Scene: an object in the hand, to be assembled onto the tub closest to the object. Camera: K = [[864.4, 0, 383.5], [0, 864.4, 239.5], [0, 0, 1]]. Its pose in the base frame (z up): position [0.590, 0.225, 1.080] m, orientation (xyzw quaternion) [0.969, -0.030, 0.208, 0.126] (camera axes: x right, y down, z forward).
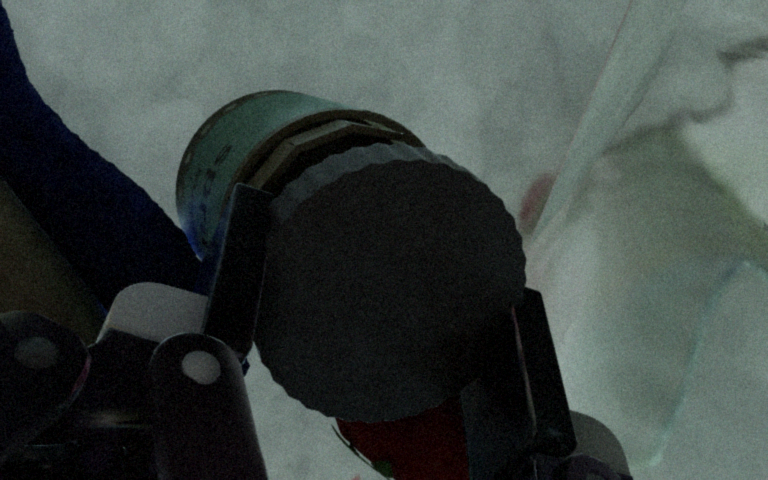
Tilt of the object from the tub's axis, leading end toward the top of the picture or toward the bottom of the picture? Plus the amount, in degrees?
Up, 8 deg

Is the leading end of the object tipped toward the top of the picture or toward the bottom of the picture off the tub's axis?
Up

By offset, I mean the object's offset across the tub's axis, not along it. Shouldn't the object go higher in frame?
Yes

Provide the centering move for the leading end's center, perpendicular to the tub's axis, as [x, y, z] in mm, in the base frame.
[-1.0, 4.8, 0.0]

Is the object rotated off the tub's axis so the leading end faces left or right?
Right

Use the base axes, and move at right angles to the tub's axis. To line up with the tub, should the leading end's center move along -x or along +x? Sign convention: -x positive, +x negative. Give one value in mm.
1.0

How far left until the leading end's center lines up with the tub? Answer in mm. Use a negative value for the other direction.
1.1

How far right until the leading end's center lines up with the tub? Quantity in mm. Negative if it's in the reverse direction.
-1.1

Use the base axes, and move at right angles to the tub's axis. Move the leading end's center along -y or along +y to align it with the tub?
+y

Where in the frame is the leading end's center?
(377, 275)

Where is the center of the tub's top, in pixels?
(357, 240)

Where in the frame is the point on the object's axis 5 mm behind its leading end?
(386, 287)

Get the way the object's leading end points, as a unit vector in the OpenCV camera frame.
[-0.30, -0.37, 0.88]

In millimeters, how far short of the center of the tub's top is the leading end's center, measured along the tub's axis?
6.8 mm

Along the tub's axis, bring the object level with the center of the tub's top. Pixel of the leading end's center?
(362, 265)

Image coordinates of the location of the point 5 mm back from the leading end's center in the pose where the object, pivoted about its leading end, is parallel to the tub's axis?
(389, 282)
